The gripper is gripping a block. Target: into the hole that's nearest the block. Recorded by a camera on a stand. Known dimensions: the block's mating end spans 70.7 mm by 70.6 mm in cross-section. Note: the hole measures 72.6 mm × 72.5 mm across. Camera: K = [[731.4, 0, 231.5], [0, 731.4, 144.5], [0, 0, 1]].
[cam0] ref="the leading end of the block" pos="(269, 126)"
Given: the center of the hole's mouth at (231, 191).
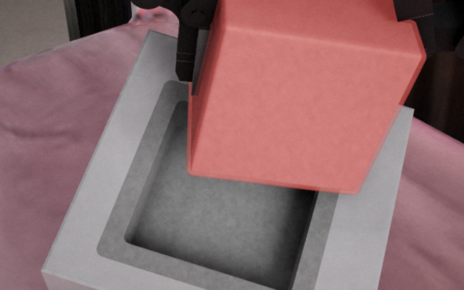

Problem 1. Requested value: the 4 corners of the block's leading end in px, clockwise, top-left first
(189, 62), (337, 84), (360, 198), (185, 176)
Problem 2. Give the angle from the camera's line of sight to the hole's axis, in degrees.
25.2
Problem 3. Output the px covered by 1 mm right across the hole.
2.3
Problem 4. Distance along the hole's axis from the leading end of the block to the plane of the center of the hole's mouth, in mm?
18.5 mm
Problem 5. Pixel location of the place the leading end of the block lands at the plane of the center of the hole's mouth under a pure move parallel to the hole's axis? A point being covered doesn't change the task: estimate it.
(263, 146)
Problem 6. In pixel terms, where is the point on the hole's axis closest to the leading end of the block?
(236, 172)
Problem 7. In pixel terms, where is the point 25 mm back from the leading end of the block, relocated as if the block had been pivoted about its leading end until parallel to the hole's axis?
(278, 94)
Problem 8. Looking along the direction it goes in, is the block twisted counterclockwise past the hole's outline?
Yes.
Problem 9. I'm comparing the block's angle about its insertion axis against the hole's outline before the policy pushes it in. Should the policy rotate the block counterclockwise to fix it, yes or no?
No.
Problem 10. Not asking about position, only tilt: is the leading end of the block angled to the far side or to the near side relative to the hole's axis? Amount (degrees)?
18.5° to the near side
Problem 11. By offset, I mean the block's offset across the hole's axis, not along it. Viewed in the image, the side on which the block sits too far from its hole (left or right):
Right
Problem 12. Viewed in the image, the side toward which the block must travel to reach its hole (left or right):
Left
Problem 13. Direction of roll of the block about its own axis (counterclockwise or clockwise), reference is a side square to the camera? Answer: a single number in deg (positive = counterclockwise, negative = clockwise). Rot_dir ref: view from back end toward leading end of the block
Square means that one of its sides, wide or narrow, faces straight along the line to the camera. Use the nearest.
15.6
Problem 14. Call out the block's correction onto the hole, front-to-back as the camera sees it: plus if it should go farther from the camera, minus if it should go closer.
-25.0 mm
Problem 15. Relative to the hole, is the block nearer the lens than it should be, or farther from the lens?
Farther
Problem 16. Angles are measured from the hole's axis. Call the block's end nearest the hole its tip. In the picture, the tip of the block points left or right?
left
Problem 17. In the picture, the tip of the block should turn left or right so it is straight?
right
